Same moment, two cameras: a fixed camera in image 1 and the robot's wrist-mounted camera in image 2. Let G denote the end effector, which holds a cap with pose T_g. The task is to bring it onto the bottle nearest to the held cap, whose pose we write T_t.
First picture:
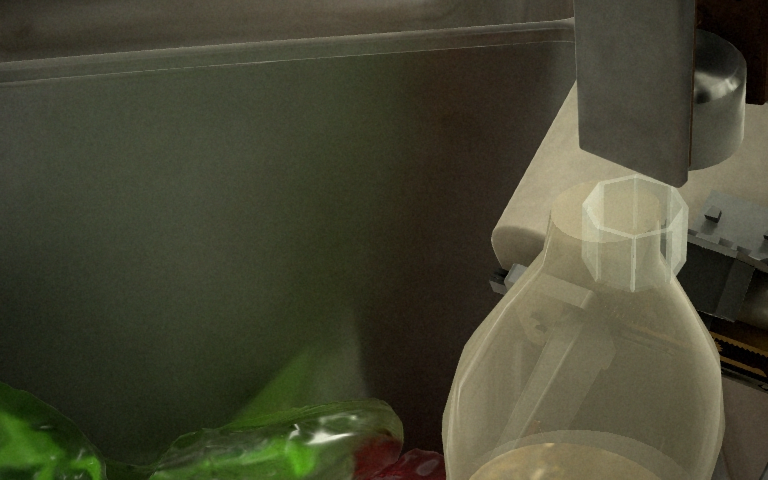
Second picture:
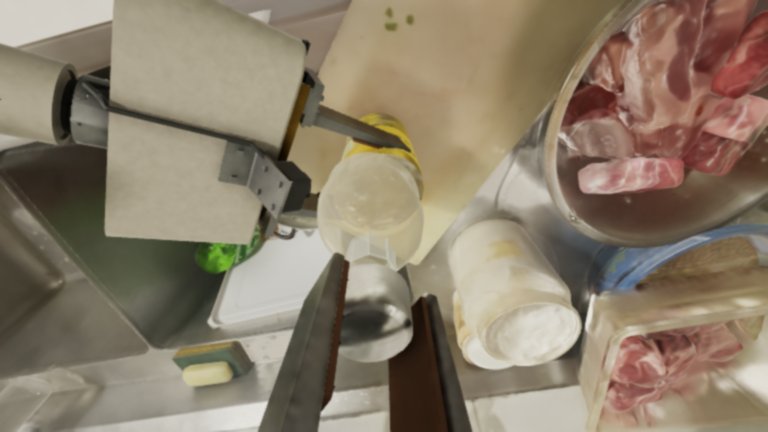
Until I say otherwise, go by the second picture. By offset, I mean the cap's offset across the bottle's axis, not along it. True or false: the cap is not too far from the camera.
True
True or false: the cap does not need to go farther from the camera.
False
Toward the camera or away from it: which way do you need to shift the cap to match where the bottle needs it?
Away
